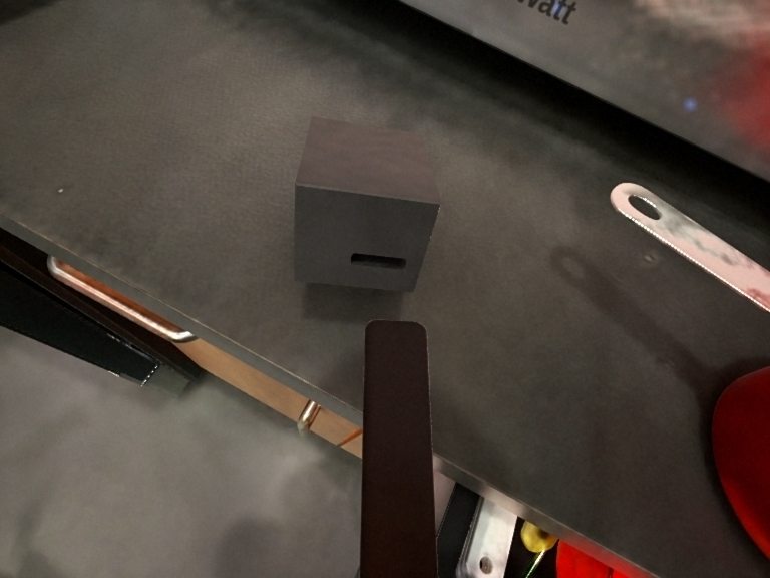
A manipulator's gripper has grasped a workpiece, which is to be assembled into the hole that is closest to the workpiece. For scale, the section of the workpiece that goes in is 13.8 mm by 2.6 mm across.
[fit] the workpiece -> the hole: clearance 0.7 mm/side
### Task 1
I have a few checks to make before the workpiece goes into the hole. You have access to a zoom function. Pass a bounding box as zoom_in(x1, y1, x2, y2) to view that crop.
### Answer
zoom_in(180, 160, 570, 550)
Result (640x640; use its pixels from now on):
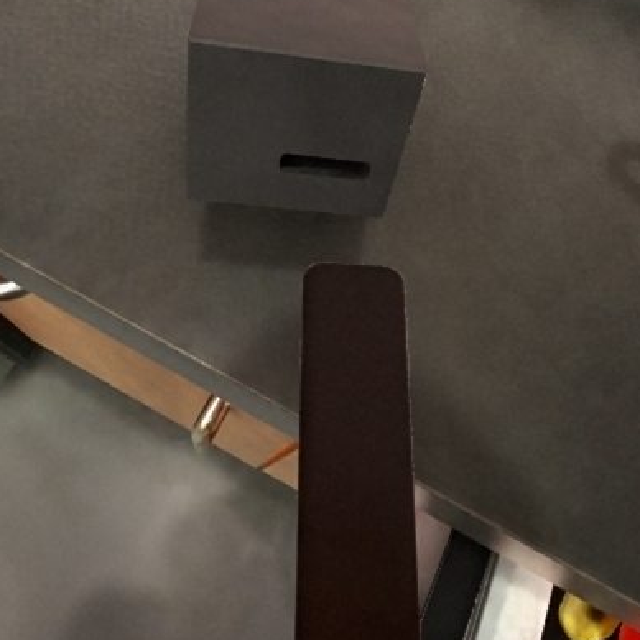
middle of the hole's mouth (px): (325, 167)
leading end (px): (353, 267)
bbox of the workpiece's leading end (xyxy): [306, 258, 400, 276]
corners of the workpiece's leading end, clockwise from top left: (307, 258), (400, 263), (398, 276), (306, 271)
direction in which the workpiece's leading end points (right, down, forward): [0.01, -0.67, 0.74]
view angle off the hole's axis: 39°
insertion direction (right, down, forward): [-0.05, -0.68, 0.73]
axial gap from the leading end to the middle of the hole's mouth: 23.3 mm
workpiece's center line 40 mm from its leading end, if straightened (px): (383, 593)
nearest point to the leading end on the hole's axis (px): (331, 272)
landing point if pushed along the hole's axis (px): (343, 161)

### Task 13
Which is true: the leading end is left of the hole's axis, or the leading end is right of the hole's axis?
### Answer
right

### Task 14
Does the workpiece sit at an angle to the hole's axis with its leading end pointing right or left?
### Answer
right

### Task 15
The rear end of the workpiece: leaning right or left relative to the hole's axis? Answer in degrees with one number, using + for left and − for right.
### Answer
+3

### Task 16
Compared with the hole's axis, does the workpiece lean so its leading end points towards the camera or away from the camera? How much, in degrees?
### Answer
away, 1°

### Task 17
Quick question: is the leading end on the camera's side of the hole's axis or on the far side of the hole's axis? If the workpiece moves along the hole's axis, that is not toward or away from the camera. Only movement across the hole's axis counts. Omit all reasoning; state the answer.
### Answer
camera's side

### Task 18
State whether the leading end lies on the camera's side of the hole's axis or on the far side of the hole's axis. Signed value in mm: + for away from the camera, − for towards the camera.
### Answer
-0.8

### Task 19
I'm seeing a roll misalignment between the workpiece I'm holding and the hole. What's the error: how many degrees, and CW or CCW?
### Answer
6° CCW

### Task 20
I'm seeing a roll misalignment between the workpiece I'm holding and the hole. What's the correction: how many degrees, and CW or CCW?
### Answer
6° CW
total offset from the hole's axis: 3.2 mm
